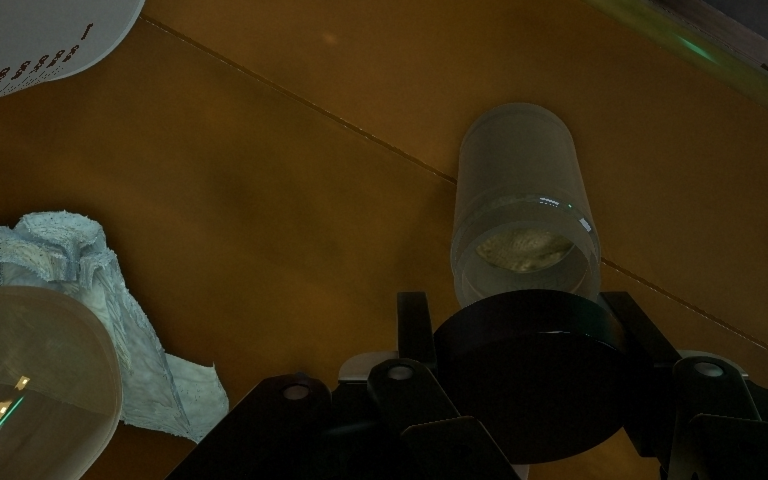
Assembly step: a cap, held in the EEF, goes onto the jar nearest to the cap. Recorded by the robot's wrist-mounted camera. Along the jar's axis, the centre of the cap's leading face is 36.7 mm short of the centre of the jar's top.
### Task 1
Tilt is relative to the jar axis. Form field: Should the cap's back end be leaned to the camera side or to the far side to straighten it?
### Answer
The back end should be leaned 9.7° to the camera side.

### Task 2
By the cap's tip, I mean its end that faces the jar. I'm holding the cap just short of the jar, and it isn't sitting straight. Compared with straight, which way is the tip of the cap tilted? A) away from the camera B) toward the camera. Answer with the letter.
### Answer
B

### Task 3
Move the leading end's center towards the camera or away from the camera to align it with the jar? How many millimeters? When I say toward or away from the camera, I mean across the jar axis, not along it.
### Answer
away, 4 mm

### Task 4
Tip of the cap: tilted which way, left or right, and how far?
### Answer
5.8° to the left

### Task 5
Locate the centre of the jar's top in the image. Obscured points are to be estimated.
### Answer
(526, 283)

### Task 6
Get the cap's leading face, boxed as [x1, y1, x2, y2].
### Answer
[422, 287, 625, 422]

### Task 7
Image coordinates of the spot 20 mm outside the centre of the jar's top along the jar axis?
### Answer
(529, 329)

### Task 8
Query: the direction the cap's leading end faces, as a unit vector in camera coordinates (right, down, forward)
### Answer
[0.00, -0.63, 0.77]

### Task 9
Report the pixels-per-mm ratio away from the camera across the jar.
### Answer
3.1

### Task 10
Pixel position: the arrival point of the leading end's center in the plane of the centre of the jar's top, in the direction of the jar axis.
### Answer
(517, 270)
